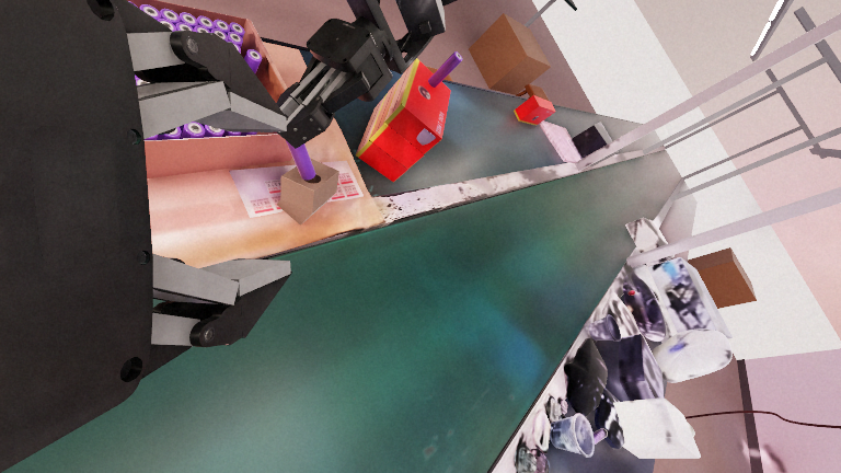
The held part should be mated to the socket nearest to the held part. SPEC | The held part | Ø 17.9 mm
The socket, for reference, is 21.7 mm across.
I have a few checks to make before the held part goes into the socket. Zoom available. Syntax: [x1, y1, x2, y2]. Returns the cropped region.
[260, 130, 370, 240]
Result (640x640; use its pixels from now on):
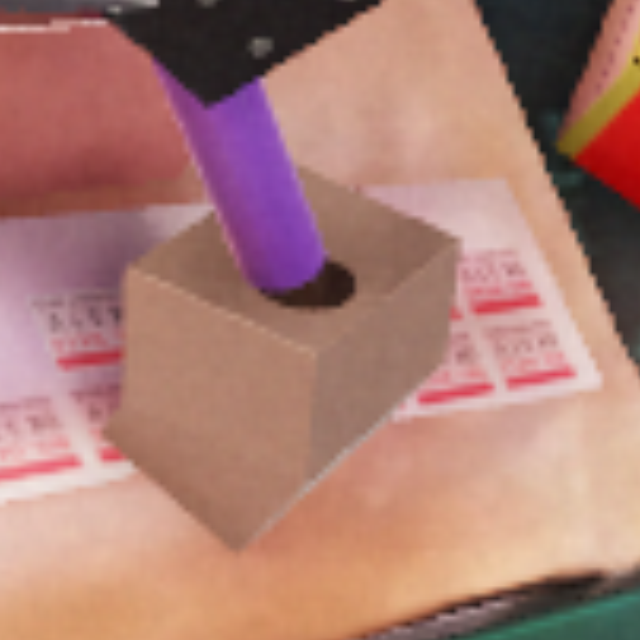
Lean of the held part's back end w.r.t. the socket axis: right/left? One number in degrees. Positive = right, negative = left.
-20.4
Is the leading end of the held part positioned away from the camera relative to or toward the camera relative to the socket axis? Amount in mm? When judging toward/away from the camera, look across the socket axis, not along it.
Can't tell exactly from this view: probably between 10 mm toward and 0 mm. A closer look or another angle would help.
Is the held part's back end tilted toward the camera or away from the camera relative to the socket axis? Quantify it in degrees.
4.3 deg toward
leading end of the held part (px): (284,266)
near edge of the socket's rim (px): (302,310)
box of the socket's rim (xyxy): [251, 252, 356, 310]
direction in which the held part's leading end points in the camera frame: [0.07, 0.65, 0.76]
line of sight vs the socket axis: 55.9 deg
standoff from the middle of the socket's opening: 5 mm
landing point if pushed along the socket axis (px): (283,287)
